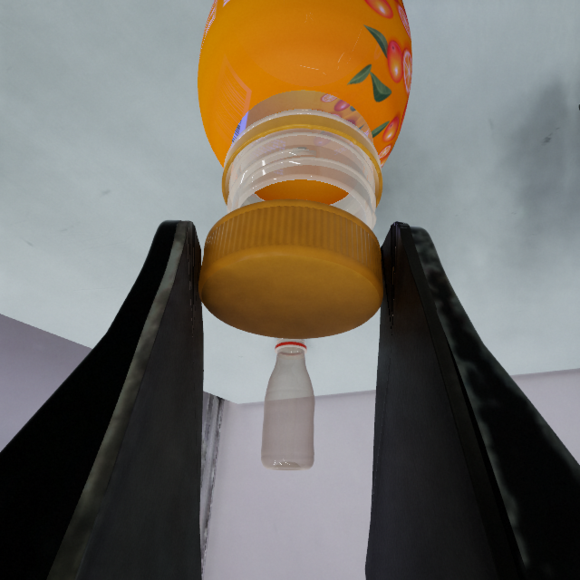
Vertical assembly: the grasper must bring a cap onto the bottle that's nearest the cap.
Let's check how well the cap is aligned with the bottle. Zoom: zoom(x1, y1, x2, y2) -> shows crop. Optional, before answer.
zoom(120, 80, 450, 410)
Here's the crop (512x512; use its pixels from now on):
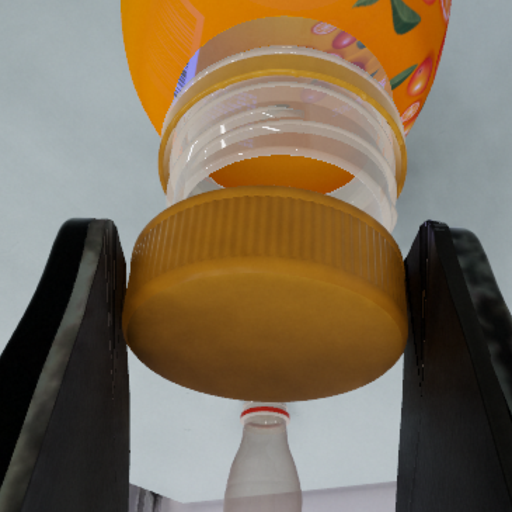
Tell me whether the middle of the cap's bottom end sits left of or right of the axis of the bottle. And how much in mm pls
1.9 mm left
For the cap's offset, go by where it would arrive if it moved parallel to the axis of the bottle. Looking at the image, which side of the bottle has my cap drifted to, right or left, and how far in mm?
Left, 1.9 mm
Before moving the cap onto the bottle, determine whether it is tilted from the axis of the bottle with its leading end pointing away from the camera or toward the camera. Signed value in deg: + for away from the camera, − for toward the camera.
-1
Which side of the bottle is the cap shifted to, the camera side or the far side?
The far side, 2.1 mm.
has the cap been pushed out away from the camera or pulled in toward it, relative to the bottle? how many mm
pushed out away from the camera, 2.1 mm
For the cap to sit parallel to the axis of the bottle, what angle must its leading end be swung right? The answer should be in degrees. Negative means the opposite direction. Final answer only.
-1
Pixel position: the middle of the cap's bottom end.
(267, 280)
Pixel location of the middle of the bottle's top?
(280, 234)
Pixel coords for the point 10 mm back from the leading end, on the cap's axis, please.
(264, 340)
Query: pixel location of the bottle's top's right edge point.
(391, 236)
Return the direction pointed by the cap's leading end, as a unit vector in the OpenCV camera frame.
[0.04, -0.87, 0.50]
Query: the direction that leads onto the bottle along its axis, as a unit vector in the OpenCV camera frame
[0.02, -0.86, 0.51]
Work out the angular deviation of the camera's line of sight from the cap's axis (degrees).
55
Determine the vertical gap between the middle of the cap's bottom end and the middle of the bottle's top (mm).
7.1
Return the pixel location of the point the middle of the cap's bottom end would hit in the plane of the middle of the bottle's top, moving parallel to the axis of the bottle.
(268, 243)
